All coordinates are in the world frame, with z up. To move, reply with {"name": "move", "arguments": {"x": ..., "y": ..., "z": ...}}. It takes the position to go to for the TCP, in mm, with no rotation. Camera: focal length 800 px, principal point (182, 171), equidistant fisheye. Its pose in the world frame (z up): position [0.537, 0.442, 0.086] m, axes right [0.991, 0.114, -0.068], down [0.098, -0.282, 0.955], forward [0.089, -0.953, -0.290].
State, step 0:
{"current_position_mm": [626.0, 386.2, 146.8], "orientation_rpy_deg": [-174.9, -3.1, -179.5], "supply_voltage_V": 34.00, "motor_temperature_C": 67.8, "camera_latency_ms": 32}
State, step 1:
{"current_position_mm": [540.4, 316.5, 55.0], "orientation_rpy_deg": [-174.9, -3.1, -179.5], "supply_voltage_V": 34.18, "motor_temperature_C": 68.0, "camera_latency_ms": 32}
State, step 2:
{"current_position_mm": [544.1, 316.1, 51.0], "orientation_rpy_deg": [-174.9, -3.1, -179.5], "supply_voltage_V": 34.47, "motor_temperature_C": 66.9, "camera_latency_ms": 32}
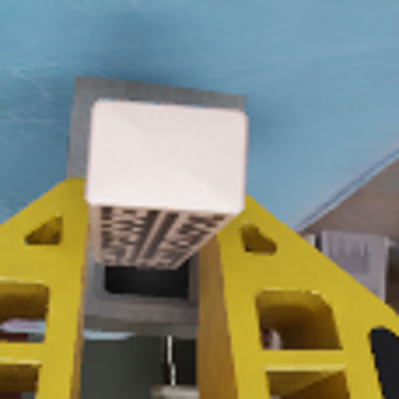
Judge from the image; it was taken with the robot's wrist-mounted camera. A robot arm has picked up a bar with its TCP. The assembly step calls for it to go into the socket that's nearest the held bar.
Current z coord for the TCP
51.0

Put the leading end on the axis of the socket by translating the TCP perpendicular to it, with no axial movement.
{"name": "move", "arguments": {"x": 548.8, "y": 316.1, "z": 54.7}}

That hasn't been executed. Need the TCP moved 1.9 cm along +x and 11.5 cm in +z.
{"name": "move", "arguments": {"x": 563.1, "y": 316.1, "z": 166.0}}
